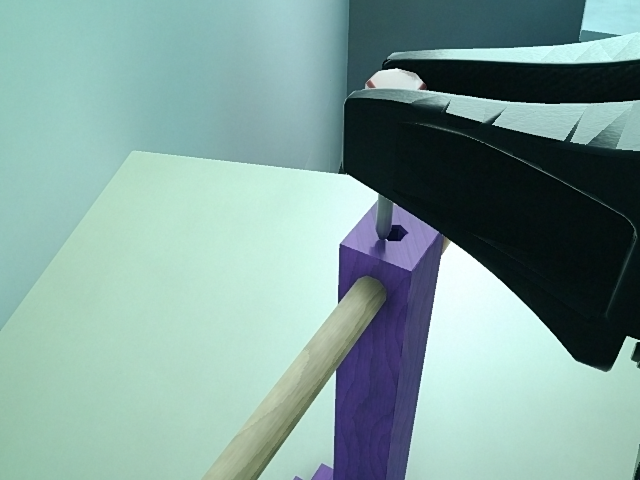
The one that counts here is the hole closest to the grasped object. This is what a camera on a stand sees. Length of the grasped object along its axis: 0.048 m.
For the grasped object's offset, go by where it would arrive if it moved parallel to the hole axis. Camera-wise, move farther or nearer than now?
Farther
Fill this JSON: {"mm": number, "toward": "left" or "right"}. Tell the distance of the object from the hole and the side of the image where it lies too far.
{"mm": 3.0, "toward": "left"}
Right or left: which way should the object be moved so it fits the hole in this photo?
right
